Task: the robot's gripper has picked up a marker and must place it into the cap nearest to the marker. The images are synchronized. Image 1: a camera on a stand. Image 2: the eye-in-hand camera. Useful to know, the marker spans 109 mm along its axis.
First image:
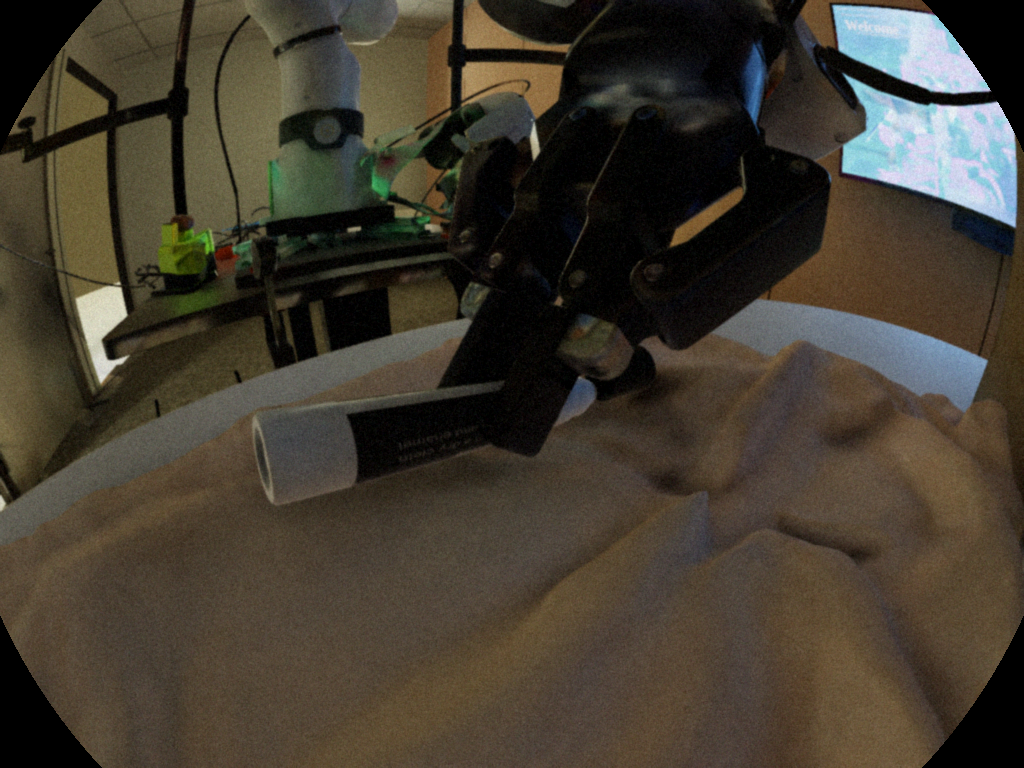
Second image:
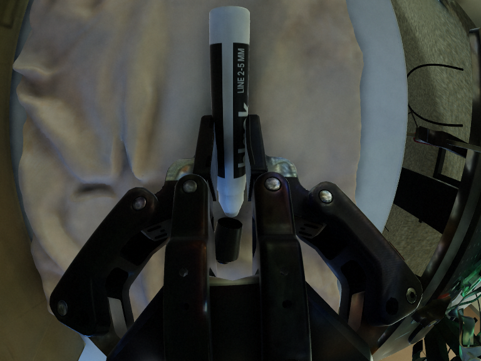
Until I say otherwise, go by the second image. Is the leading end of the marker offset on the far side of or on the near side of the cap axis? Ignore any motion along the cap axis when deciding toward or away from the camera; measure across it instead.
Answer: Far side
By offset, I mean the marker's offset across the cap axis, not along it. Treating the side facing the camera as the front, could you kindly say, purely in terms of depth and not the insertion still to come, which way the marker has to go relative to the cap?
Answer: Toward the front
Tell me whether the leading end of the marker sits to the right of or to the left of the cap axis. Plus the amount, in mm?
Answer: Left, 0.4 mm
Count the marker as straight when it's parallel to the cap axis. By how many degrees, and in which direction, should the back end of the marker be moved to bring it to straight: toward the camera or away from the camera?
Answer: 15°, away from the camera
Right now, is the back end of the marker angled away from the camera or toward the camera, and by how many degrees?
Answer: Toward the camera, 15 degrees
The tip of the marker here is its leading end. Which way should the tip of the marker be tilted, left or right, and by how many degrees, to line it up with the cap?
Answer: Left, 9 degrees
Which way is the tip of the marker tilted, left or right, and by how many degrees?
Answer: Right, 9 degrees
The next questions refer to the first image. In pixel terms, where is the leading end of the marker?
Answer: [587, 391]
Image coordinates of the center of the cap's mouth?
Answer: [599, 381]
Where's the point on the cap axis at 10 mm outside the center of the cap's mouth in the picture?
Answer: [579, 388]
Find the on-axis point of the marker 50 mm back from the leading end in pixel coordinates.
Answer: [488, 413]
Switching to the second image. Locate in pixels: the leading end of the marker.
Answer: [231, 213]
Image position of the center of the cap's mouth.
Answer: [230, 223]
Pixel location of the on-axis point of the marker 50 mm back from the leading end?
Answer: [230, 132]
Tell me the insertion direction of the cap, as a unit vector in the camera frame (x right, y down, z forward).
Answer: [-0.19, 0.95, 0.26]
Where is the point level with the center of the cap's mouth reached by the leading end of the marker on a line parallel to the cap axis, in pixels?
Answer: [229, 221]
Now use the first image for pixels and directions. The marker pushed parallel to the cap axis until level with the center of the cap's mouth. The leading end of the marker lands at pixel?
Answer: [598, 387]
